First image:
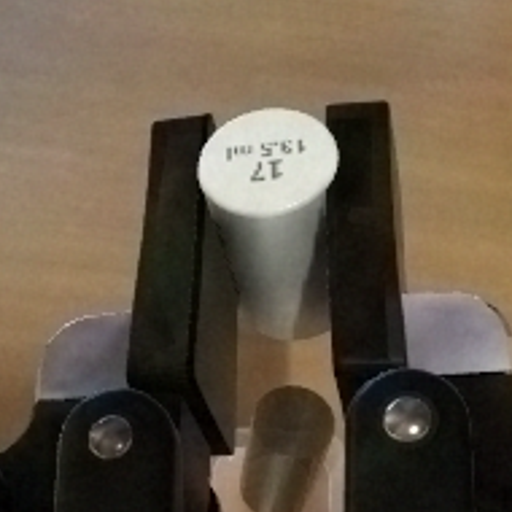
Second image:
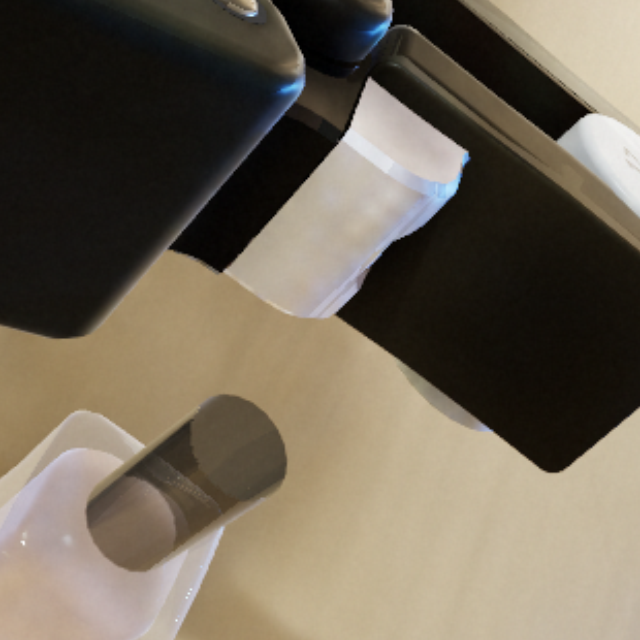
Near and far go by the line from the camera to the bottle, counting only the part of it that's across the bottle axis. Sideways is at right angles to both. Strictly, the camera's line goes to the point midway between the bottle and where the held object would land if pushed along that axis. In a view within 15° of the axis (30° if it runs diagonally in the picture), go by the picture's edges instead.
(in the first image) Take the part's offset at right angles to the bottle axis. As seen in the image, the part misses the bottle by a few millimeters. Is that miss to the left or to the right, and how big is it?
To the left, 4.2 mm
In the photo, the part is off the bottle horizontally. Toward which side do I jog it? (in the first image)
The right side
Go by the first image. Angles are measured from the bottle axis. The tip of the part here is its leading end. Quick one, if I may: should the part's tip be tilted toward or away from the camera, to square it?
Toward
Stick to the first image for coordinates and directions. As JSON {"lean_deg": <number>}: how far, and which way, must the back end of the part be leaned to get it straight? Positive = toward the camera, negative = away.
{"lean_deg": -5}
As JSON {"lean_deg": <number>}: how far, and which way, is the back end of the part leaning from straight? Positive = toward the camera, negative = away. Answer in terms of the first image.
{"lean_deg": 5}
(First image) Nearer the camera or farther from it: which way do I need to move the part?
Nearer the camera.
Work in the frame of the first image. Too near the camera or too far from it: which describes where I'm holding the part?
Too far from it.
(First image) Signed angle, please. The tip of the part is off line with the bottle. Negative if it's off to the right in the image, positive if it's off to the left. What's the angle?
-14°
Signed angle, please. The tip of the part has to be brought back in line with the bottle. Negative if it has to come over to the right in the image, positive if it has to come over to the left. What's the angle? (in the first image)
14°
